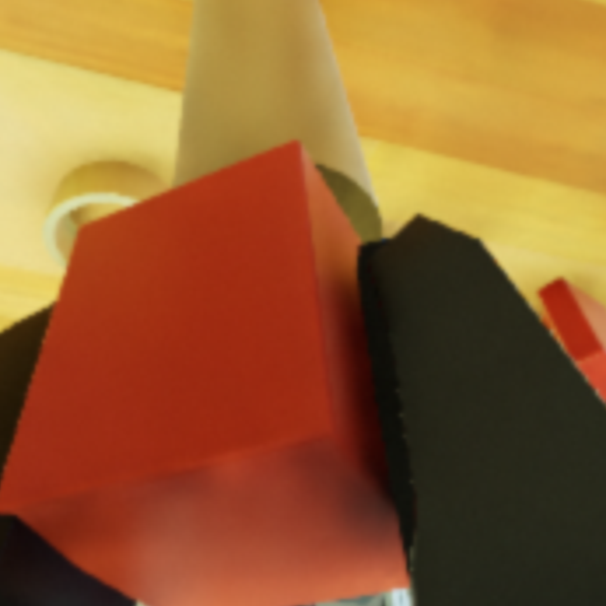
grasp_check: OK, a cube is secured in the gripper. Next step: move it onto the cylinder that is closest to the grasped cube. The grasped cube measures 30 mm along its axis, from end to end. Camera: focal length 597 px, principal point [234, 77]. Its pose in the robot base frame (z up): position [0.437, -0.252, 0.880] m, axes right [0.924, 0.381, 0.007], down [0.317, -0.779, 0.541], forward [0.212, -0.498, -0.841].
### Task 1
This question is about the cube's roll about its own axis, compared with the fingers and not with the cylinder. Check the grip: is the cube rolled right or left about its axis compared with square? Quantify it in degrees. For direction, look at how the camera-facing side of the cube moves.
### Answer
left, 10°

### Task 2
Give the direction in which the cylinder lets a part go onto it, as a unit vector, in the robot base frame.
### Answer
[0.00, 0.00, -1.00]

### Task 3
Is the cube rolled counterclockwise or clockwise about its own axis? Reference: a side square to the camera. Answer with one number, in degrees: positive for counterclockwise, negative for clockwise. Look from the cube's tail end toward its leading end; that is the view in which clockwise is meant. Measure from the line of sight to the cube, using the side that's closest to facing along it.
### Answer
28

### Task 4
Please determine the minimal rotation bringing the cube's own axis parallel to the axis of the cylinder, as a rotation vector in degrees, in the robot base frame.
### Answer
[-1, 1, 0]

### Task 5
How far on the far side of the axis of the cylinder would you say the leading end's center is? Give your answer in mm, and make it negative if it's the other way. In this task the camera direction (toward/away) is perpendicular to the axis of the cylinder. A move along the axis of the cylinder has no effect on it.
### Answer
-2.8

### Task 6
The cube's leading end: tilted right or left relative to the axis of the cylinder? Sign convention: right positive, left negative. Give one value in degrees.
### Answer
1

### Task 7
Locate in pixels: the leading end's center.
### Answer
[241, 258]

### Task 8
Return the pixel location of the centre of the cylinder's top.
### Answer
[274, 241]

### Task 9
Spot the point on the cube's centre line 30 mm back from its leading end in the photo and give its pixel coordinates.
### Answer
[241, 546]

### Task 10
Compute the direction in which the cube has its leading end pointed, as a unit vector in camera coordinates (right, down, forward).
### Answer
[0.01, -0.55, 0.84]

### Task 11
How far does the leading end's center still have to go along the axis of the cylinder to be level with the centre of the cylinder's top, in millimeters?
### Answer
5.0 mm

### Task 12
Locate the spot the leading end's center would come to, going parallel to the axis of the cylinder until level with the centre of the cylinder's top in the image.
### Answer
[241, 228]

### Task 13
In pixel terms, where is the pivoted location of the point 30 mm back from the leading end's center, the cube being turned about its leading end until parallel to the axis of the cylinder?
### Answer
[248, 545]
